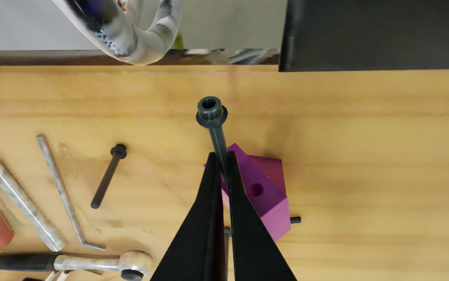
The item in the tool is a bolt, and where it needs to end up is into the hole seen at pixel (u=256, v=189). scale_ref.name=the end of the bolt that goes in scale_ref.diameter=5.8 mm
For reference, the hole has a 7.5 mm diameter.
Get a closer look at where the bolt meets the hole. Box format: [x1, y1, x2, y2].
[180, 140, 280, 240]
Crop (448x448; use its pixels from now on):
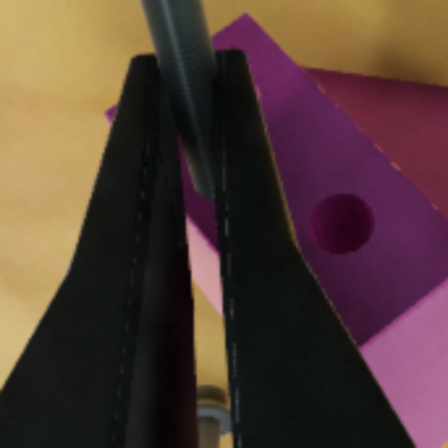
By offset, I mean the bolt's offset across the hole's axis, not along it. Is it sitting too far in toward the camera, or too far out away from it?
Too far out away from it
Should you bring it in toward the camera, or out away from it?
In toward the camera
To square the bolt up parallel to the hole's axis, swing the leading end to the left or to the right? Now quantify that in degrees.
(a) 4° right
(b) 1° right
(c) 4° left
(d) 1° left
a
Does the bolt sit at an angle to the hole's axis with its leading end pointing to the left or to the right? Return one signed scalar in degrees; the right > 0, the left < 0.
-4
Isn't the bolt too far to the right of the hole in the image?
No
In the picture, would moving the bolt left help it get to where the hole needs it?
No
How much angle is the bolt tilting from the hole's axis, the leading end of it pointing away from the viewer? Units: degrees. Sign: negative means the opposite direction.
0
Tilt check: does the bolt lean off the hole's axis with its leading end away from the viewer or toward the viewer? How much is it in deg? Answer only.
0°
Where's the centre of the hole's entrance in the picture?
(341, 223)
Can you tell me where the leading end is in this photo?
(219, 182)
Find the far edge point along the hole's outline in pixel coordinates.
(330, 195)
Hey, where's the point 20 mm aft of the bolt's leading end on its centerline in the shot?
(193, 84)
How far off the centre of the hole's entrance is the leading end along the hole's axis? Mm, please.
4.5 mm
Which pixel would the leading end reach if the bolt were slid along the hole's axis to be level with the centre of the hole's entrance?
(226, 200)
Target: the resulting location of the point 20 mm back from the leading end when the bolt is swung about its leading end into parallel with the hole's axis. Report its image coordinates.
(179, 90)
